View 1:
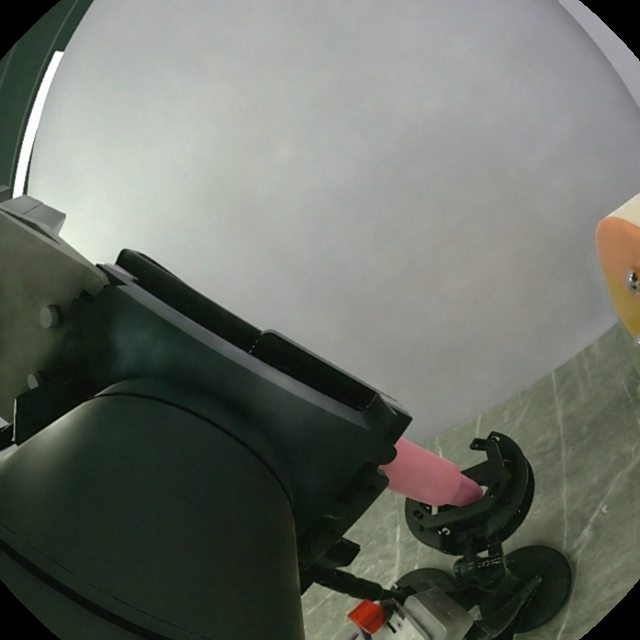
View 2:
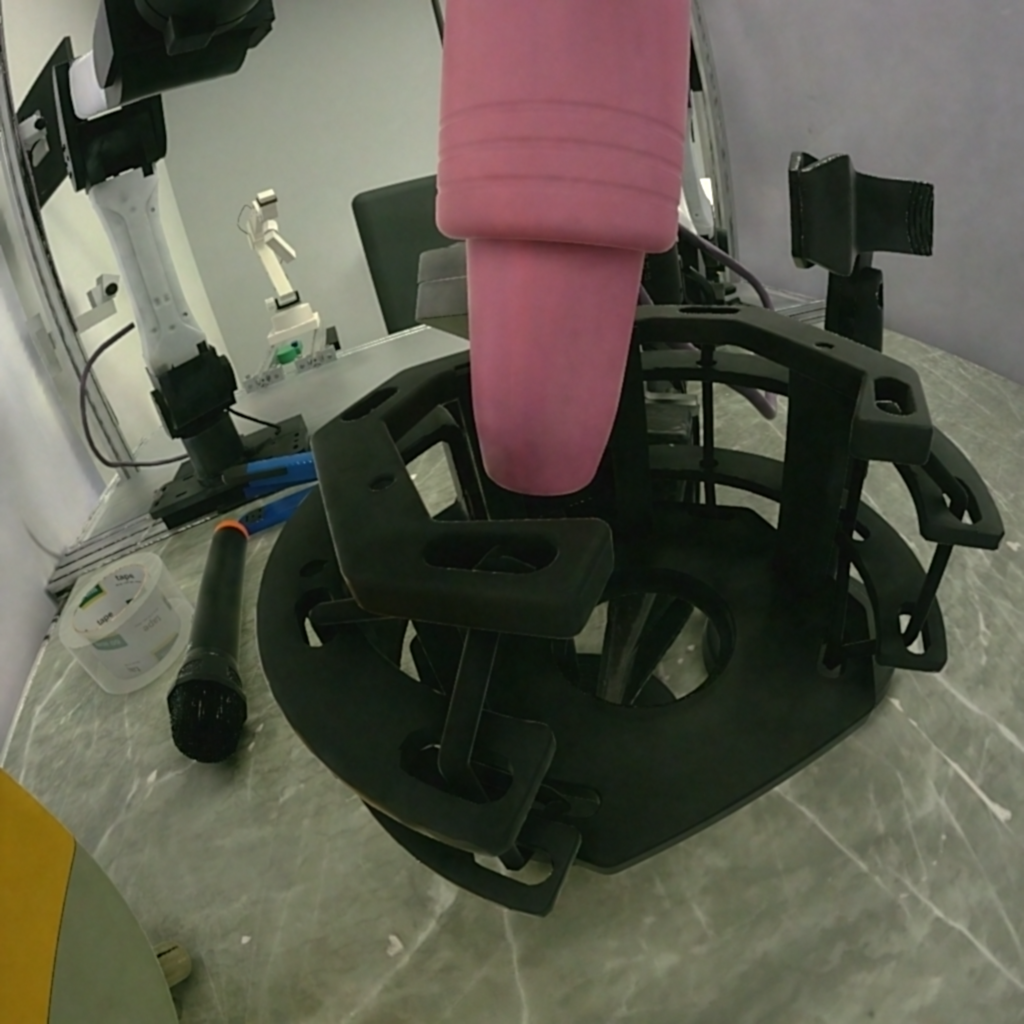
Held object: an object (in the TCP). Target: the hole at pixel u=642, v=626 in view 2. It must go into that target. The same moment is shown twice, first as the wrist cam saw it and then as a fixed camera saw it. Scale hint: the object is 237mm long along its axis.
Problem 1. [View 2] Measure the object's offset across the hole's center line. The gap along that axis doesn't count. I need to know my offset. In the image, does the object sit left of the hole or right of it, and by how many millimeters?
Left of it, 13.3 mm
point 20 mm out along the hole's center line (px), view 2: (637, 537)
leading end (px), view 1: (475, 496)
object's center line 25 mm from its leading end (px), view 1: (453, 488)
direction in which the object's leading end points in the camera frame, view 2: [-0.05, 0.88, 0.47]
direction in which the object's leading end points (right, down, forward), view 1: [0.85, 0.52, 0.06]
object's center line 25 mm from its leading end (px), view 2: (551, 310)
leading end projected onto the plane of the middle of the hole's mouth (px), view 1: (487, 508)
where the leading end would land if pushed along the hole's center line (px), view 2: (564, 602)
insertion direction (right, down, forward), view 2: [0.20, 0.80, 0.56]
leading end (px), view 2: (539, 475)
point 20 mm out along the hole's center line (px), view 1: (466, 490)
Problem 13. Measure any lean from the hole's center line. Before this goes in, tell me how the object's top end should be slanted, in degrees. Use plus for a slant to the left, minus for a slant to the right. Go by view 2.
+14°
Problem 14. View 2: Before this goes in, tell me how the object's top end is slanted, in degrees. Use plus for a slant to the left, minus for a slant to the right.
-14°
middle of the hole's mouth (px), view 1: (475, 499)
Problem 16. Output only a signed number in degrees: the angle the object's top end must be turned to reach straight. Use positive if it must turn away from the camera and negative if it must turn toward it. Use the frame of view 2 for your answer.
-8
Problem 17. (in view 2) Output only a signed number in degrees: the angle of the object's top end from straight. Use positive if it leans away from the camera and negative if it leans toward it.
8
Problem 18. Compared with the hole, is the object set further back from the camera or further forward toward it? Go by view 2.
Further back
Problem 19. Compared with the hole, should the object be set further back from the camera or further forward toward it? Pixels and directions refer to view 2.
Further forward
